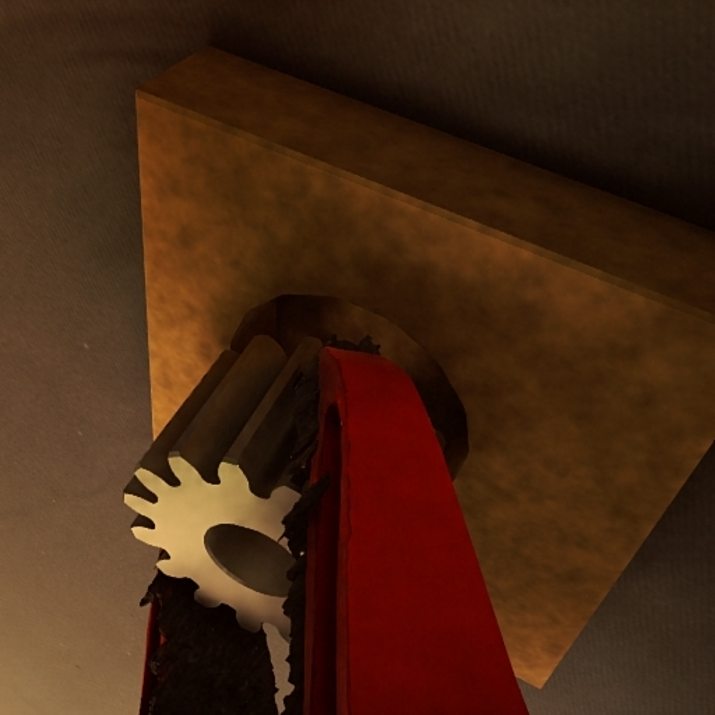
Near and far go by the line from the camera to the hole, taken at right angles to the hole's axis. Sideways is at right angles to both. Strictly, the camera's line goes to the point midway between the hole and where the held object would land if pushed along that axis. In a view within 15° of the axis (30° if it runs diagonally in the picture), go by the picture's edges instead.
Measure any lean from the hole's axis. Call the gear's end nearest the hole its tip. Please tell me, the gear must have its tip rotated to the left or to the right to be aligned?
To the right.
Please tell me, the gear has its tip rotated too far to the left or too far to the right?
Too far to the left.
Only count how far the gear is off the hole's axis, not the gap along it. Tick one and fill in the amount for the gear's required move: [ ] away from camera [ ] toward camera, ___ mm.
Toward camera, 3.5 mm
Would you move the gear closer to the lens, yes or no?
Yes
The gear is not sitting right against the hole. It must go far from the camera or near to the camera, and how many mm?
Near to the camera, by 3.5 mm.
